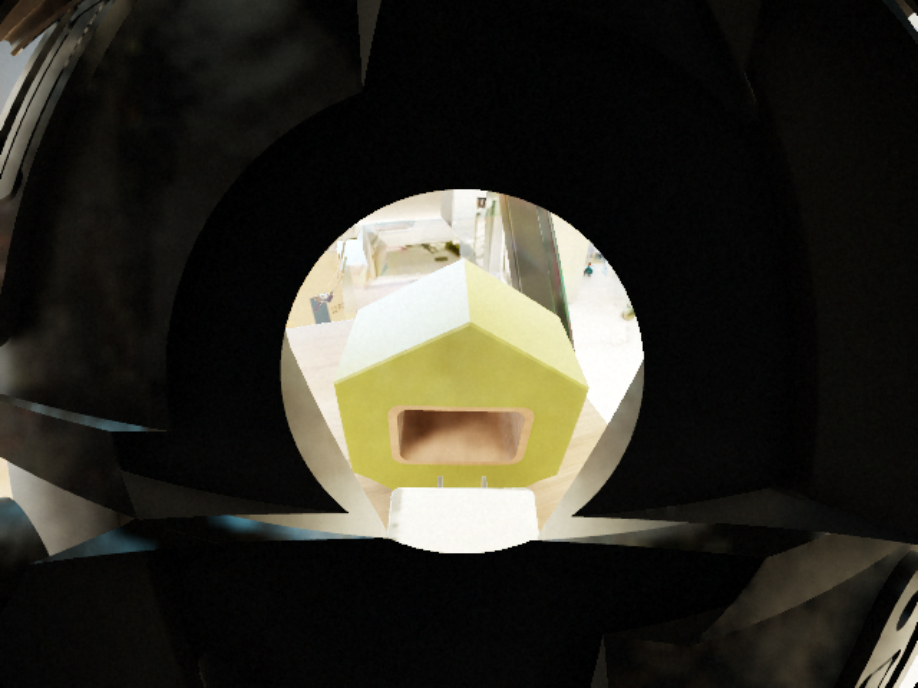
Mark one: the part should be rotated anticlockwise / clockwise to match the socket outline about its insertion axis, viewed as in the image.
clockwise
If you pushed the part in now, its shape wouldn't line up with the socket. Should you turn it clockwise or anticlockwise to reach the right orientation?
Turn it clockwise.
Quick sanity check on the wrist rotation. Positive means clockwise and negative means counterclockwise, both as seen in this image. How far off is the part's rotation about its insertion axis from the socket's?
-2.3°
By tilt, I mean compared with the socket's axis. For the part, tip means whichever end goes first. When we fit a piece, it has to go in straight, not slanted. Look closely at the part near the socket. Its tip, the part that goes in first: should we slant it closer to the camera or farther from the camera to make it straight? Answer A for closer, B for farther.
B
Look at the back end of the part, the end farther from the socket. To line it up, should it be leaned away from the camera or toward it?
Toward it
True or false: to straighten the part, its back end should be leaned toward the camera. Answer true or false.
true
